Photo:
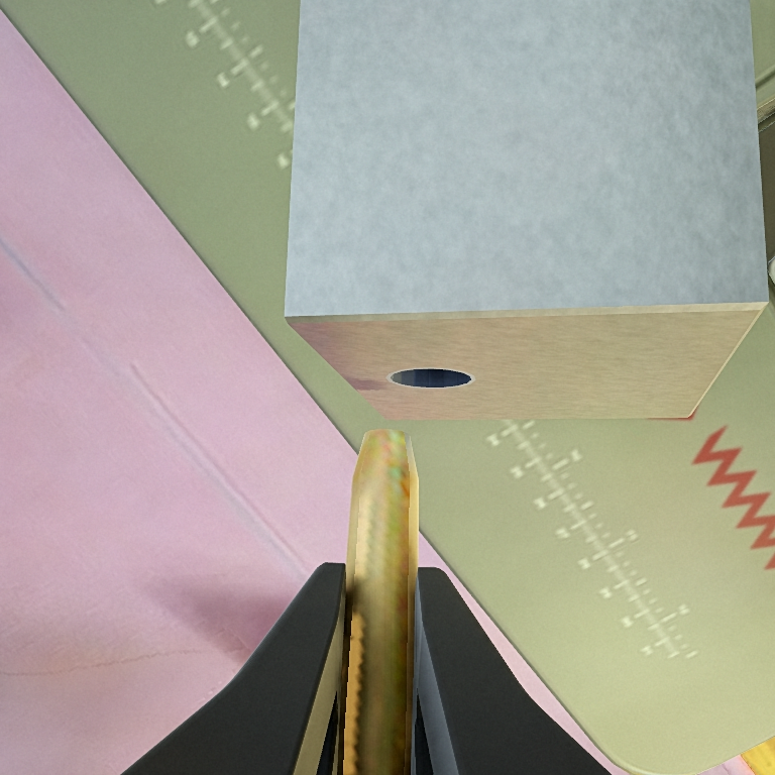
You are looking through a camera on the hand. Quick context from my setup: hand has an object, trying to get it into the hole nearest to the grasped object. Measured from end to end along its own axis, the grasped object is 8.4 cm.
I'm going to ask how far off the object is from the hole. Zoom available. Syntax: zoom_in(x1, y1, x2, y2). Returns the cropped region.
zoom_in(140, 290, 540, 690)
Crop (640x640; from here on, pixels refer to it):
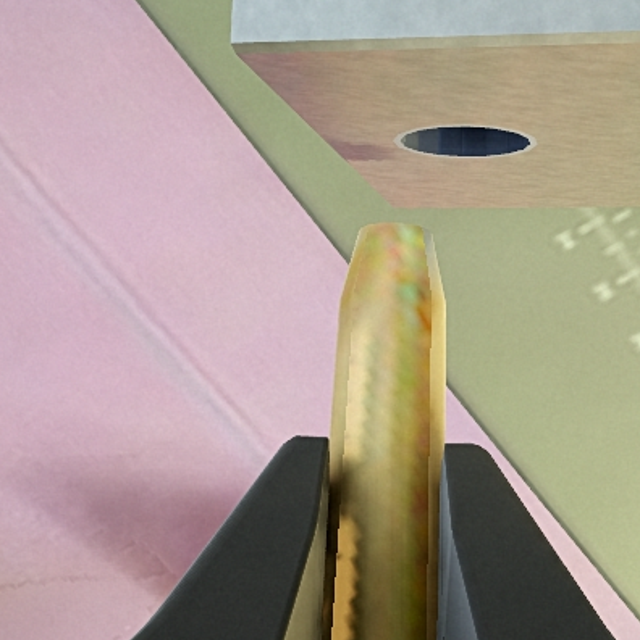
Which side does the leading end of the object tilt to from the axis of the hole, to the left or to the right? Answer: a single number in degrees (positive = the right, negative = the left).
+1
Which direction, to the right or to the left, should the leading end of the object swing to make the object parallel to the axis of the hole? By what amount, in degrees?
1° left
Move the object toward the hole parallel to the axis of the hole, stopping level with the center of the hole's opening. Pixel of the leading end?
(397, 153)
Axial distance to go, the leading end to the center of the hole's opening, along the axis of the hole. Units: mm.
5.9 mm
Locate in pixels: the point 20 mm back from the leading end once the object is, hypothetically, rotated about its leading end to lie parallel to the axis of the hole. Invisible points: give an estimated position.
(389, 471)
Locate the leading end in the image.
(395, 223)
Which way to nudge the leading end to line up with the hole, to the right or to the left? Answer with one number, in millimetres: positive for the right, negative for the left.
+5.5
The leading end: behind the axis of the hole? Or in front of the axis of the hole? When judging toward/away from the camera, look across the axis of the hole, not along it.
behind
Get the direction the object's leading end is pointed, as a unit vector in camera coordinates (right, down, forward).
[0.04, -0.95, 0.32]
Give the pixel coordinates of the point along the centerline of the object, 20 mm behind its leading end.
(385, 470)
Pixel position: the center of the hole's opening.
(465, 142)
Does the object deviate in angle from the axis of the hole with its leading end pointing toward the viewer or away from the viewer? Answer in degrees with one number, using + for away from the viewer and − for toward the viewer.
+6
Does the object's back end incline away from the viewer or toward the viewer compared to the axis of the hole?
toward
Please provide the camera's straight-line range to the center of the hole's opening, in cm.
11.9 cm
